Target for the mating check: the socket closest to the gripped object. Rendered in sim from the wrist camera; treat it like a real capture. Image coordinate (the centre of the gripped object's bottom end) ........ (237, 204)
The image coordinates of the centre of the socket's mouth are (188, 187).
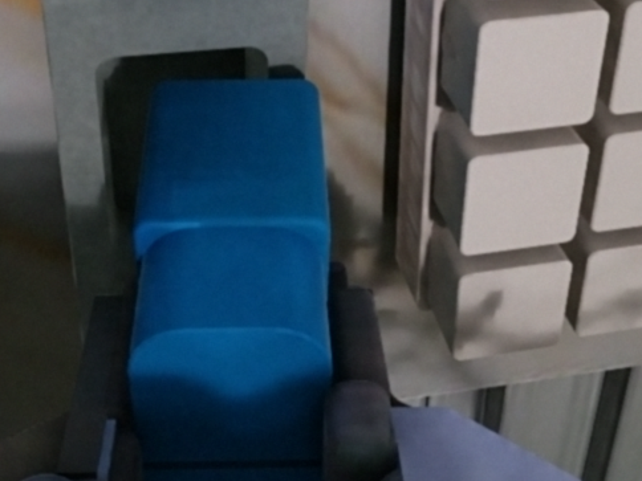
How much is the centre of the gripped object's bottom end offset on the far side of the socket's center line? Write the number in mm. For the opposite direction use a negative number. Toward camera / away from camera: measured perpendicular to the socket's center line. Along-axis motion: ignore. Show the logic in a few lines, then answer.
Leading end at (237, 204), socket at (188, 187)
Gap along the axis ≈ 5.2 mm
Pushed straight in, it lands at (234, 188)
Its miss has a component of 10.2 px to the far side
Scale that way ≈ 3.75 px/mm
Offset = 10.2 / 3.75 = 2.7 mm
Final answer: 2.7
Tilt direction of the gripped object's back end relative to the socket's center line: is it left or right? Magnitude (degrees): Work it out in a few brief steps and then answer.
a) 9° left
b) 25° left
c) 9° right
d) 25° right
Leading end at (237, 204)
50 mm back along its center line: (234, 425)
If it were straight, that would be at (279, 407)
The difference has a component of 47.9 px left
At about 6.31 px/mm, that's 47.9 / 6.31 = 7.6 mm
Its back end leans asin(7.6 / 50) = 9° that way, so its leading end points right
Final answer: a
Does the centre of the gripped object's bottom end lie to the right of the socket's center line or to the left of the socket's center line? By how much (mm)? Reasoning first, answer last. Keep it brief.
Leading end at (237, 204), socket at (188, 187)
Gap along the axis ≈ 5.2 mm
Pushed straight in, it lands at (234, 188)
Its miss has a component of 45.6 px right
Scale that way ≈ 4.73 px/mm
Offset = 45.6 / 4.73 = 9.6 mm
Final answer: 9.6 mm right
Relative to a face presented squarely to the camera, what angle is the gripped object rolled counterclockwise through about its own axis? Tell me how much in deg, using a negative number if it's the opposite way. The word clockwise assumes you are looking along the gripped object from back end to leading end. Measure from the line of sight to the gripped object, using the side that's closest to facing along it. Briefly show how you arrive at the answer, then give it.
Across its leading end, its midline runs from (159, 205) to (315, 203)
Square to the camera, that would run from (159, 203) to (315, 205)
So it's rolled about 2° counterclockwise
Final answer: 2
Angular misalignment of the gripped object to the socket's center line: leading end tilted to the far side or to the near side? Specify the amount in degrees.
3° to the near side
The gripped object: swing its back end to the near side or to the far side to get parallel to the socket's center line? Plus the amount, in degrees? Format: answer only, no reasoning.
3° to the near side
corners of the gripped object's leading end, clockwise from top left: (148, 79), (320, 77), (312, 309), (168, 311)
